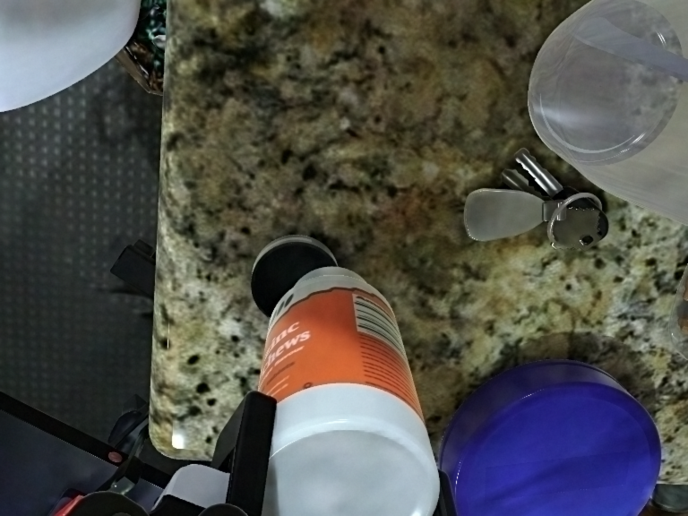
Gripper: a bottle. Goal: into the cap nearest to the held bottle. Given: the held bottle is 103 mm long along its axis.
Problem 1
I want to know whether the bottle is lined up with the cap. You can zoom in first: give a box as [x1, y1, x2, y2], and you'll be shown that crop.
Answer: [200, 126, 590, 516]
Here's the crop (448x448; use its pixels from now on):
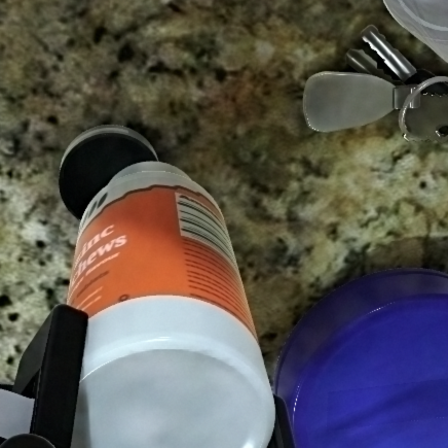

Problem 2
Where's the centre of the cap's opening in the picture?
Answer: (110, 183)

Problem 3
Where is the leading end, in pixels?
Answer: (150, 206)

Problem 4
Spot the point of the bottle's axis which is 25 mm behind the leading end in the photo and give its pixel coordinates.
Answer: (152, 241)

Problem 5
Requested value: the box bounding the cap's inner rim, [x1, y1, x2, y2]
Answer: [61, 136, 159, 227]

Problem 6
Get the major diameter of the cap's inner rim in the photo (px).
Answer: 98

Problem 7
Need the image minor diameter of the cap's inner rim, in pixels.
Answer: 91

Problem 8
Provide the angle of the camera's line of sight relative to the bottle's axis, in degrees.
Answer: 28

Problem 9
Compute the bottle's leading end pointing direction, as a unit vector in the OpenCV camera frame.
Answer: [-0.05, -0.39, 0.92]

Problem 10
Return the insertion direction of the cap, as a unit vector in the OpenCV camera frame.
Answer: [-0.11, -0.30, 0.95]

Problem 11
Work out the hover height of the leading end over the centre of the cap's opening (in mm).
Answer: 8

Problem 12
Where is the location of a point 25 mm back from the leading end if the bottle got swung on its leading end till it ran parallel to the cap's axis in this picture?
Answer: (157, 234)

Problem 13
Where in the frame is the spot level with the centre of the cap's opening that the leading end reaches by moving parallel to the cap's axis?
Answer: (149, 197)

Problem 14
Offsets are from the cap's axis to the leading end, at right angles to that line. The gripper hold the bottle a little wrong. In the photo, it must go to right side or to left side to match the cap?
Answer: Left side

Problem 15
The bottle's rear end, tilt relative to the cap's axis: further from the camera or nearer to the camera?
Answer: further

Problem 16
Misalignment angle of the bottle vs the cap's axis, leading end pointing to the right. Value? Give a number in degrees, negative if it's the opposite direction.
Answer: 4

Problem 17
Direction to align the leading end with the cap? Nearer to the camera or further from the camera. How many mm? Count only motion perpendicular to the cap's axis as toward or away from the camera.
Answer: 8 mm nearer

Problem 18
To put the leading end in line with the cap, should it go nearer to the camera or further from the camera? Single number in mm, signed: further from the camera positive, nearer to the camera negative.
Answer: -8
